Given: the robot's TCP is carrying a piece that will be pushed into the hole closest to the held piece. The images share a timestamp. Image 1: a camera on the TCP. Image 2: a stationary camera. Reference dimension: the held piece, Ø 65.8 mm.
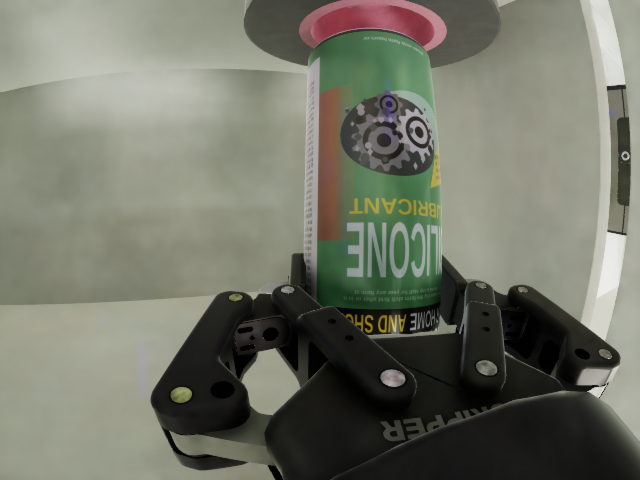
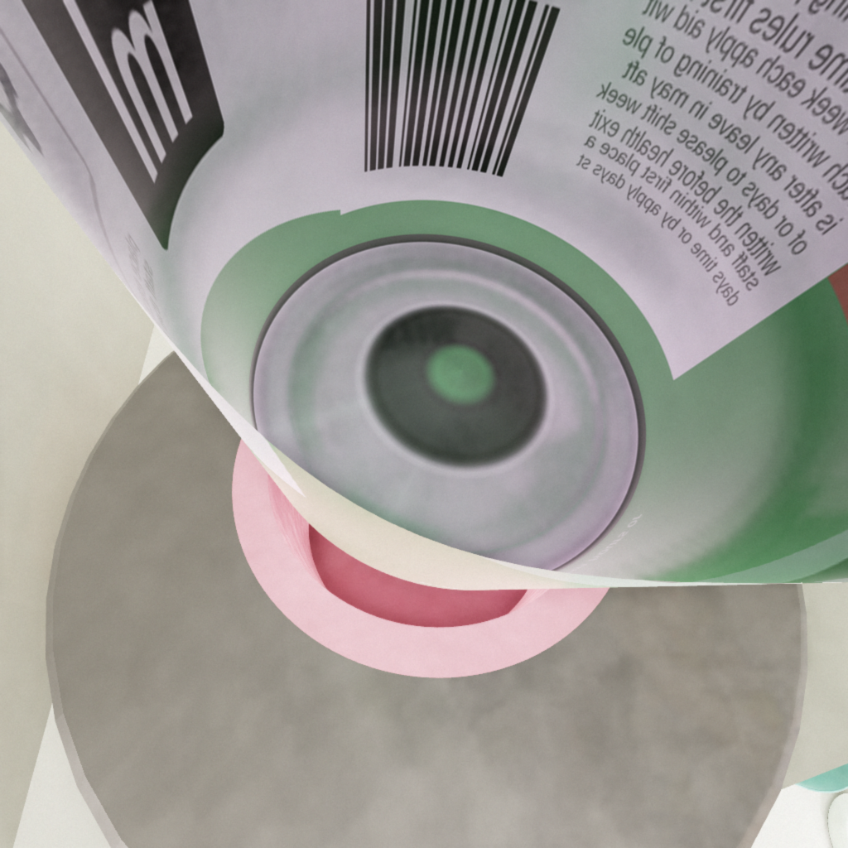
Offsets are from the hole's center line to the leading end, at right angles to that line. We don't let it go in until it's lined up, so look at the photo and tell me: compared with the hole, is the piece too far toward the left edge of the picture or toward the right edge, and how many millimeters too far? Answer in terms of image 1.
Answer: Toward the left edge, 2.9 mm
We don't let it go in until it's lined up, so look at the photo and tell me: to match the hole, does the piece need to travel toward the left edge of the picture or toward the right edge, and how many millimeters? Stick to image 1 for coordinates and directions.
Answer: Toward the right edge, 2.9 mm
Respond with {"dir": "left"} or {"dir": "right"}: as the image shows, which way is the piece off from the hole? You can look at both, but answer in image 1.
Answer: {"dir": "left"}
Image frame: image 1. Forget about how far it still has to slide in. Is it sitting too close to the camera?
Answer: Yes
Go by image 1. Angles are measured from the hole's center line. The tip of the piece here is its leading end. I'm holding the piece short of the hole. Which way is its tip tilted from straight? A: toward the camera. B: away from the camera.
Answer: B
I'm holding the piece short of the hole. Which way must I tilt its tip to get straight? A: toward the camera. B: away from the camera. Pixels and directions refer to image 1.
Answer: A
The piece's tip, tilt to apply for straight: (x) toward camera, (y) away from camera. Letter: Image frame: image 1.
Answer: x
